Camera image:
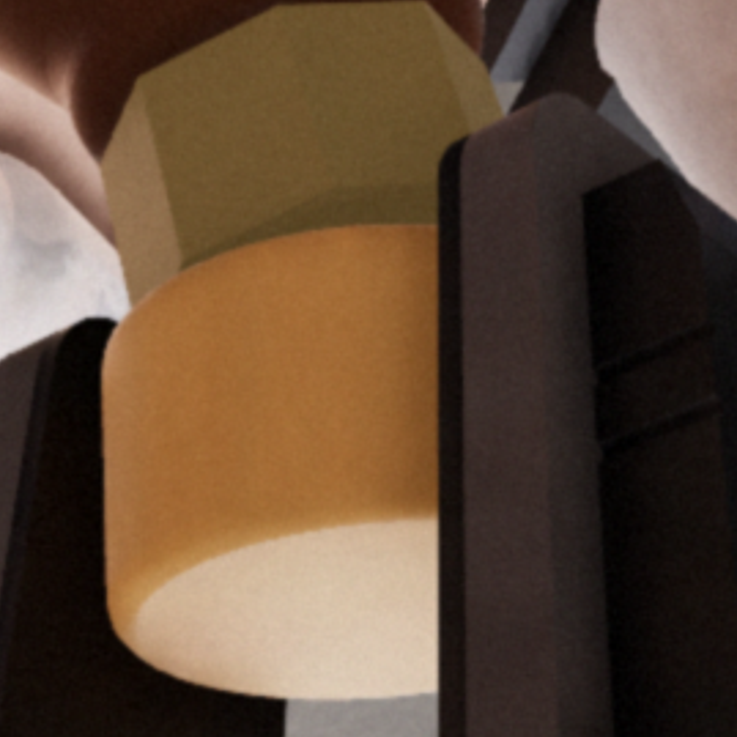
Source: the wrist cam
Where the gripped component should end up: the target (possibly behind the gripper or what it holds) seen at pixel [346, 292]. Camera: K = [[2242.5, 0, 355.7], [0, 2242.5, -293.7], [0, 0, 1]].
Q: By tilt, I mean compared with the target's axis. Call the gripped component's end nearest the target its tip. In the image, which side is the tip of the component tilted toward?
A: Right
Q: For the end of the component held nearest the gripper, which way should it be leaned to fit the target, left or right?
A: right
